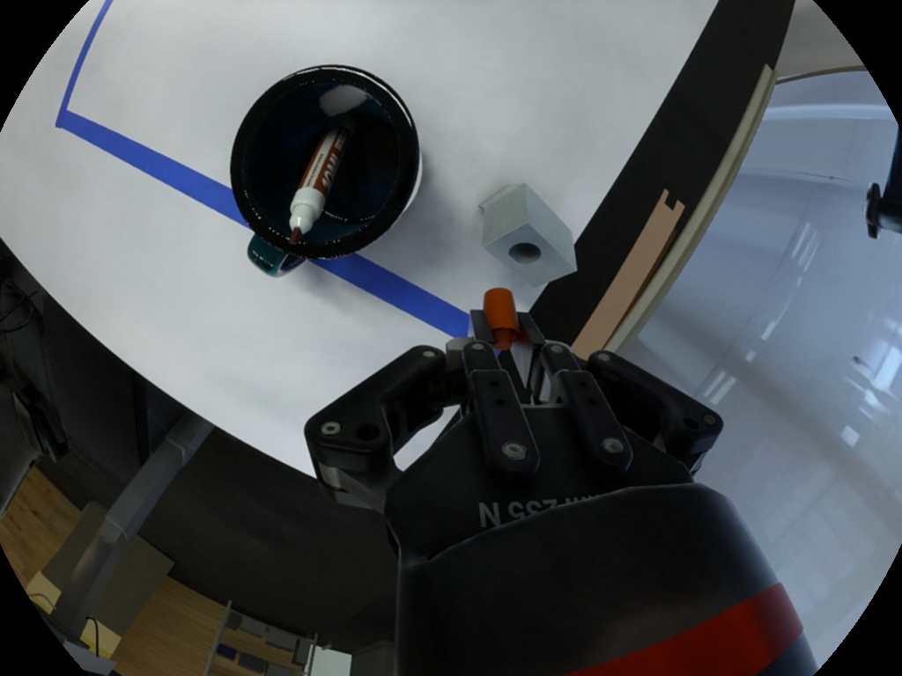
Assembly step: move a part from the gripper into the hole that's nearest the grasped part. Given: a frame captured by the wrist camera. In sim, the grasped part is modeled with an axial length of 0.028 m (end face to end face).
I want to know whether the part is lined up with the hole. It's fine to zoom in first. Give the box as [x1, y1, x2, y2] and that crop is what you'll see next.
[390, 180, 560, 350]
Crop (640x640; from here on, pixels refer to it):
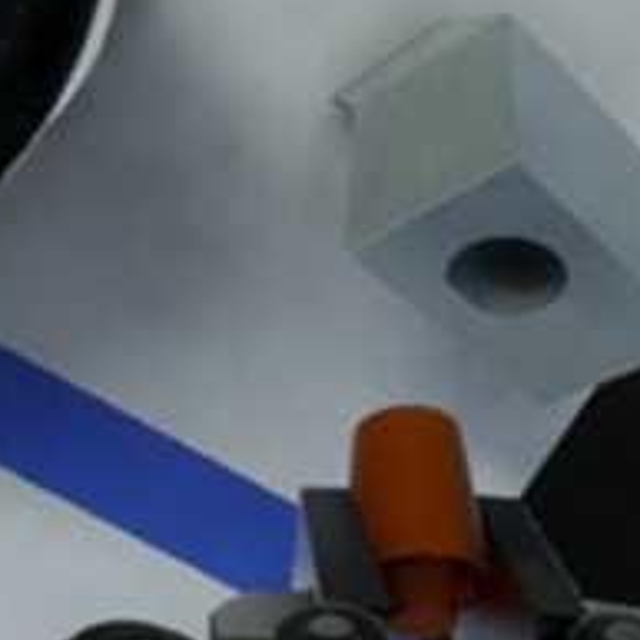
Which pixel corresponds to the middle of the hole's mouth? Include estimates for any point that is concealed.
(506, 277)
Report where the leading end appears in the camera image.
(405, 435)
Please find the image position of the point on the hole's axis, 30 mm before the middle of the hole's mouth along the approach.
(509, 440)
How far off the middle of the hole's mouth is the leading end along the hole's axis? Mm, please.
33.2 mm
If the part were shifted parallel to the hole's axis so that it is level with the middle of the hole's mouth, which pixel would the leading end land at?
(412, 252)
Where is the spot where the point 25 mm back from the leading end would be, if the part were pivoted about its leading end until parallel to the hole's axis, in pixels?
(397, 601)
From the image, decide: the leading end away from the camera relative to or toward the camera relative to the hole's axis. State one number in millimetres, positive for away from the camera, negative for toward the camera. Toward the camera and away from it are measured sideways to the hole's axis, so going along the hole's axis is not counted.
-5.5
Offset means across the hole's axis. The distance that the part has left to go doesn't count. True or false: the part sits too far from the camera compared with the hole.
False
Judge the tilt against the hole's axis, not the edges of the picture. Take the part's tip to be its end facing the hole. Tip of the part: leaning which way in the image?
Left
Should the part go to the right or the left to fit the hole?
It should go to the right.
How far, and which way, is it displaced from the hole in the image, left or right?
14.1 mm left
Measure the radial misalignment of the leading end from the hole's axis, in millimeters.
15.2 mm
